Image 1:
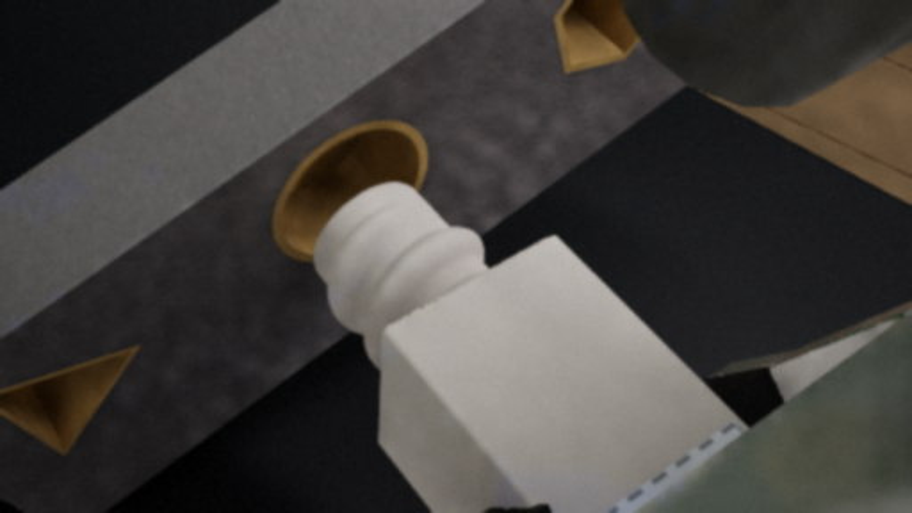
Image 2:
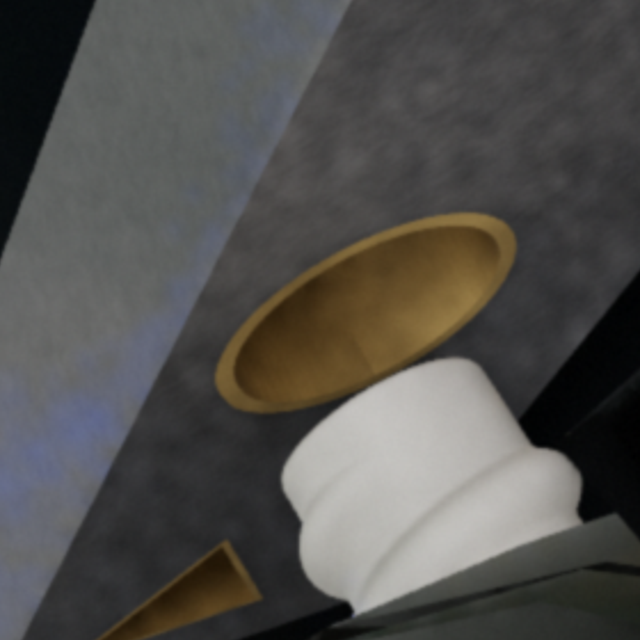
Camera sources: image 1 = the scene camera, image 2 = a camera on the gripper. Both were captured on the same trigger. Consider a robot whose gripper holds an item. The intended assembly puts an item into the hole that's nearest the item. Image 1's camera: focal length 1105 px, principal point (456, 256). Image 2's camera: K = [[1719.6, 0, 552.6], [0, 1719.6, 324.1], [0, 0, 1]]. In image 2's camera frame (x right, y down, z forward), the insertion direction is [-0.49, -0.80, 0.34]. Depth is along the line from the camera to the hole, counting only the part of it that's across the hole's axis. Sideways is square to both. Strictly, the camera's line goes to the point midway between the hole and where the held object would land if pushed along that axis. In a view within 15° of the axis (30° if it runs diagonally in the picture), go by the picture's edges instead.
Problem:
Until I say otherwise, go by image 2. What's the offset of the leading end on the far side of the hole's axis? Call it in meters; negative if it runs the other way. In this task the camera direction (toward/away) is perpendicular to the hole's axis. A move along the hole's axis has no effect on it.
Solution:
0.0004
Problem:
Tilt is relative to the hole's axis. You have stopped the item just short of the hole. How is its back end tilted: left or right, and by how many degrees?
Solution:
Right, 3°
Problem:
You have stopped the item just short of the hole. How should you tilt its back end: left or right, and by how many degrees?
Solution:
Left, 3°
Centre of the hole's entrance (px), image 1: (352, 193)
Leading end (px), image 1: (365, 230)
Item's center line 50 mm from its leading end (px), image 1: (572, 465)
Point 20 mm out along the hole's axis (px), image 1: (419, 274)
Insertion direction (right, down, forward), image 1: [-0.57, -0.65, 0.51]
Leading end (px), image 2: (381, 426)
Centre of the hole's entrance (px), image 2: (369, 317)
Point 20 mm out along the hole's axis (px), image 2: (476, 507)
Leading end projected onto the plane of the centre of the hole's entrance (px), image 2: (334, 339)
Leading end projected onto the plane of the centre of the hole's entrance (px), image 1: (335, 193)
